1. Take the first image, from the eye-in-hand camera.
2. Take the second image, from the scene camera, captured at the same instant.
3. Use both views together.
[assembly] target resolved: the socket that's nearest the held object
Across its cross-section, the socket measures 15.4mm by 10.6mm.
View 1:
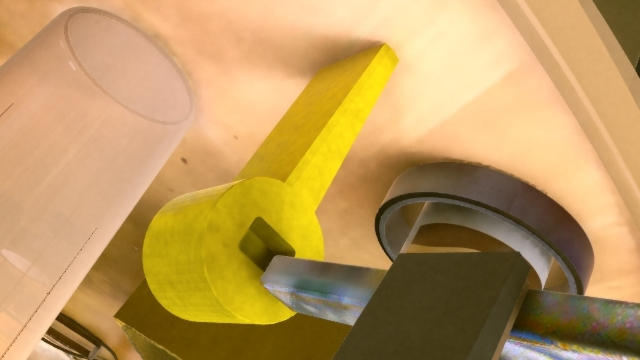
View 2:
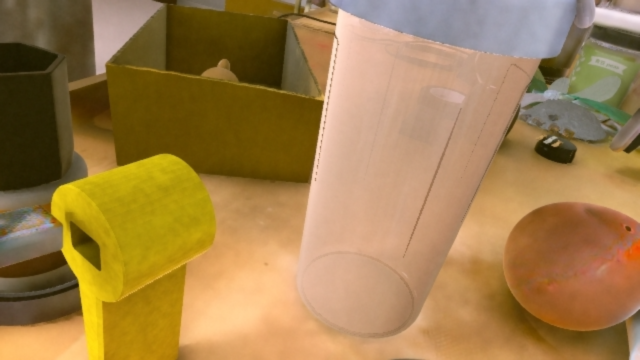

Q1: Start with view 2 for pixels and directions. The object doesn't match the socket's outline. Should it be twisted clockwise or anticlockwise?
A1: clockwise

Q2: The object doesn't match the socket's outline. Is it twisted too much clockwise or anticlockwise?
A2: anticlockwise

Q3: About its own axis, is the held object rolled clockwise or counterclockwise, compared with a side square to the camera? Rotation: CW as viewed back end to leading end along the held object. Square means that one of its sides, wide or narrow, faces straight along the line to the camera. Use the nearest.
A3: Clockwise

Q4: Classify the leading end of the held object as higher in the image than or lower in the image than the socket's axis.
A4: Higher

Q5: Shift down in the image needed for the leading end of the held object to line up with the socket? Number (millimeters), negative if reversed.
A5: 8.6

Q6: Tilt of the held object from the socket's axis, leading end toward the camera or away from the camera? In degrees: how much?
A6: Away, 2°

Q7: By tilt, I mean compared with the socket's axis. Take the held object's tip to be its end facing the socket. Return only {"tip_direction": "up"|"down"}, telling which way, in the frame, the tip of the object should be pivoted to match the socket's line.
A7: {"tip_direction": "up"}

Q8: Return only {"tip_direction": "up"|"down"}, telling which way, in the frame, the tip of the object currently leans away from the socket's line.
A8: {"tip_direction": "down"}
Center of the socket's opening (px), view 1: (267, 249)
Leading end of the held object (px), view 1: (283, 283)
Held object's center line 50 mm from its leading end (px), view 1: (429, 310)
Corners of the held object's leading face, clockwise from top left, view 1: (274, 252), (310, 283), (292, 312), (255, 283)
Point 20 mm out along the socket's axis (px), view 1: (316, 244)
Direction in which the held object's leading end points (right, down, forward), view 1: [-0.60, 0.01, 0.80]
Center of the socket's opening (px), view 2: (85, 245)
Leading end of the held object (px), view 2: (53, 226)
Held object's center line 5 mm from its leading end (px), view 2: (33, 231)
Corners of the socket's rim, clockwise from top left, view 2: (69, 218), (99, 244), (101, 273), (72, 246)
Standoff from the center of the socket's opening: 5.4 mm
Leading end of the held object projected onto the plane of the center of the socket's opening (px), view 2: (72, 219)
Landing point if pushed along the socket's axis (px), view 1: (271, 283)

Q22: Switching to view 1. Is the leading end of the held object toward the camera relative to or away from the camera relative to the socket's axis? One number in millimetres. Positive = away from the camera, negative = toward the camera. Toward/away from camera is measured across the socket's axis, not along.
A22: 0.4
